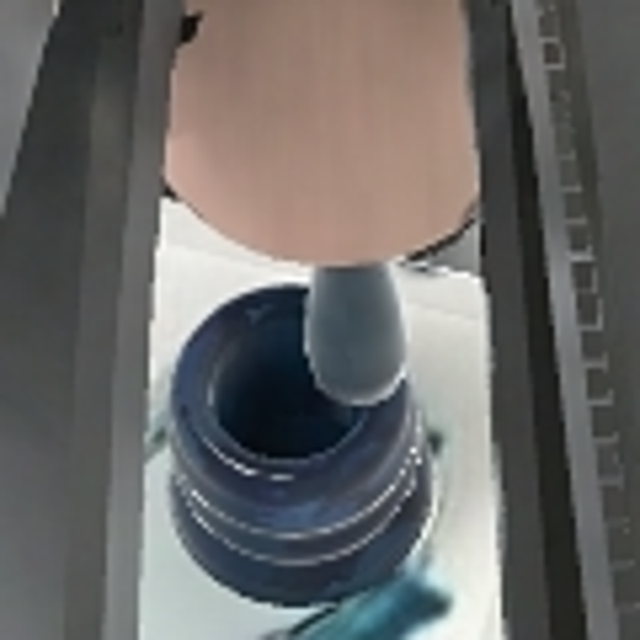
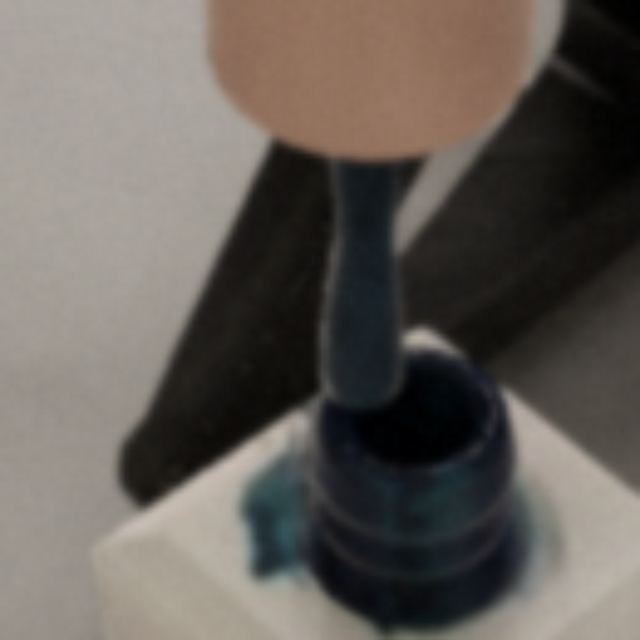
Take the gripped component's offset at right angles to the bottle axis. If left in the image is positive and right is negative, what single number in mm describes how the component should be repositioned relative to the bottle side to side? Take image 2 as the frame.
-3.0 mm
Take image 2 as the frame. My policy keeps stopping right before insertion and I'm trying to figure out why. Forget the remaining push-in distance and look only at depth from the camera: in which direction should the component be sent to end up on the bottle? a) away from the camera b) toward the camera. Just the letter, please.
a
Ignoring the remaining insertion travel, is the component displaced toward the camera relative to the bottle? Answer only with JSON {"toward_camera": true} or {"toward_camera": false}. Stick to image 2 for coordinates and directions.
{"toward_camera": true}
